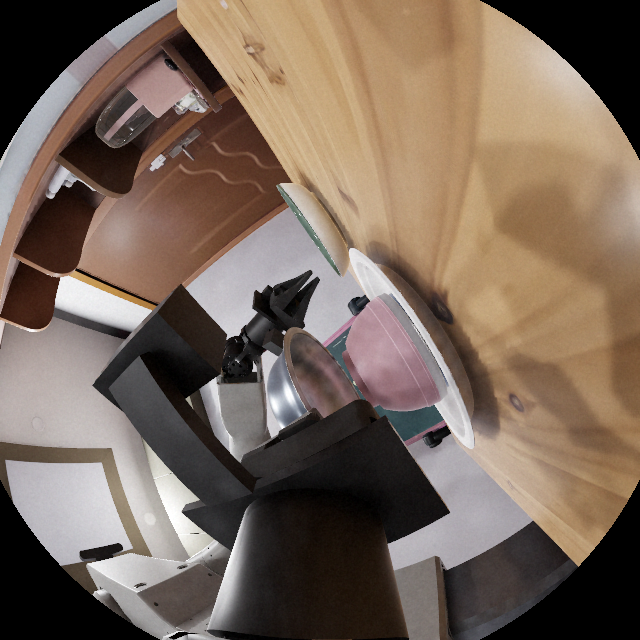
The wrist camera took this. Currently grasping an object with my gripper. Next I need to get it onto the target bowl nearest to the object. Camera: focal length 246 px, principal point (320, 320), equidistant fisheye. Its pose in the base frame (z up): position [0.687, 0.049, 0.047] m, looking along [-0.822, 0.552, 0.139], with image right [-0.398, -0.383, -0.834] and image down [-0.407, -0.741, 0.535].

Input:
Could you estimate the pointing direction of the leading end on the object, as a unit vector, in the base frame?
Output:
[0.09, 0.00, -1.00]
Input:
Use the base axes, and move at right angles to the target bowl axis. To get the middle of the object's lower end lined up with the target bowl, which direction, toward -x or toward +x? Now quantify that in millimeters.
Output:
Hard to tell from this view: somewhere between 17.0 mm -x and 3.0 mm -x. A closer look or another angle would help.
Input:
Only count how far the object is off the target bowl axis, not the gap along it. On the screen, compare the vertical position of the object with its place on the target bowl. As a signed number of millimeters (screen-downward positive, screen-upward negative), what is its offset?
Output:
-3.4 mm
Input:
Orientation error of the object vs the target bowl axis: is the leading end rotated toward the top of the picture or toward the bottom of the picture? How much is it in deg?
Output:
Up, 1.3°
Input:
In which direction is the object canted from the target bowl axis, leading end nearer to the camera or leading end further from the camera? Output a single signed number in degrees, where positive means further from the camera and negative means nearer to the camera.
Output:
-4.8
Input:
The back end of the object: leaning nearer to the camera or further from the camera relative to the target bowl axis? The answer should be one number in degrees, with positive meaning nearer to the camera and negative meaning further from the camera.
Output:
-4.8
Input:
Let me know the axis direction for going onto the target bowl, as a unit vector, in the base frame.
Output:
[0.00, 0.00, -1.00]
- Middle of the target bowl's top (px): (358, 379)
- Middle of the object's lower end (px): (335, 389)
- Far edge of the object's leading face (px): (351, 380)
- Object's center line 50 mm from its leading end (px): (297, 410)
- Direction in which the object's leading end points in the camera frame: [0.80, -0.56, -0.21]
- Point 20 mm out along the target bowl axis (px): (342, 389)
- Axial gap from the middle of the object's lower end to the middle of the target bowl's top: 25.0 mm
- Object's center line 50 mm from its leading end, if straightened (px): (295, 410)
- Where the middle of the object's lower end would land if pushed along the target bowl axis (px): (356, 377)
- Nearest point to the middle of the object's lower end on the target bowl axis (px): (338, 391)
